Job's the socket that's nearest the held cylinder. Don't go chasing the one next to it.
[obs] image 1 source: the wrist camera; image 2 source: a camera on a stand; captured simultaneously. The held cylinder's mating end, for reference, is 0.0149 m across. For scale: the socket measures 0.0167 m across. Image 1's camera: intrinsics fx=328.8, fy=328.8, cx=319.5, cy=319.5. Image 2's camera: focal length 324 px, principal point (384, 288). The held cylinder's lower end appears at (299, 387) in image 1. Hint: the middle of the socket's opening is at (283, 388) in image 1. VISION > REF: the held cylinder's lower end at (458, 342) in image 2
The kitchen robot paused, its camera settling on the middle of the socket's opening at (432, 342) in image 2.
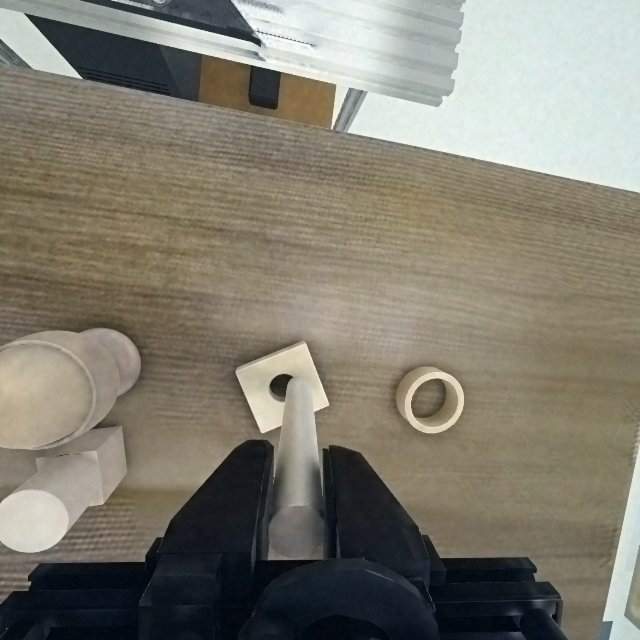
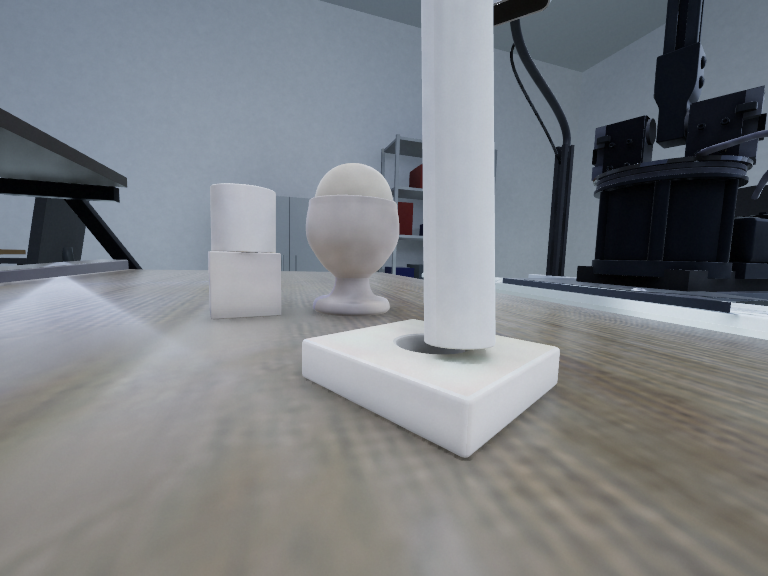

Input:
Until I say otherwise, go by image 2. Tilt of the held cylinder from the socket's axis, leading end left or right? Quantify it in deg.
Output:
right, 2°
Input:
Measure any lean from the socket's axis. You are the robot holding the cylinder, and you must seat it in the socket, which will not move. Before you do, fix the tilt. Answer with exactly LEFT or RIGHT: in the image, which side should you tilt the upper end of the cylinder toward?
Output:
RIGHT
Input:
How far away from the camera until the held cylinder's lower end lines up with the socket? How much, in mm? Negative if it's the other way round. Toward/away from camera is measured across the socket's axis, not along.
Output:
7.2
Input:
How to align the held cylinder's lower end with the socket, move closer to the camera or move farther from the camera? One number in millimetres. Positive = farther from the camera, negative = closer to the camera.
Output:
7.2
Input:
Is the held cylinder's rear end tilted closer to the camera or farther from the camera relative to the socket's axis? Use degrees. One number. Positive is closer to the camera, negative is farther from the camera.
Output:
-4
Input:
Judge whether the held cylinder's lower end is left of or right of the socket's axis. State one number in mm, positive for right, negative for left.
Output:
6.0
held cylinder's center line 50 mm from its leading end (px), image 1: (300, 420)
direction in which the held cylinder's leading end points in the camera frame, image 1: [-0.07, -0.09, 0.99]
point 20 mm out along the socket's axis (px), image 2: (435, 259)
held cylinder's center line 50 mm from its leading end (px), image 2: (460, 107)
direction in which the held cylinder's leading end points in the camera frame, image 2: [0.00, 1.00, 0.02]
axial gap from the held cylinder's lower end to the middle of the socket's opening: 2.3 mm
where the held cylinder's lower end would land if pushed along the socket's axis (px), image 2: (458, 353)
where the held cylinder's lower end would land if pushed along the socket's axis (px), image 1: (298, 386)
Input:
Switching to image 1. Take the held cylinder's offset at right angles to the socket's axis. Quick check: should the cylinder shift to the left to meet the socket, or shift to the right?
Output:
It should shift to the left.
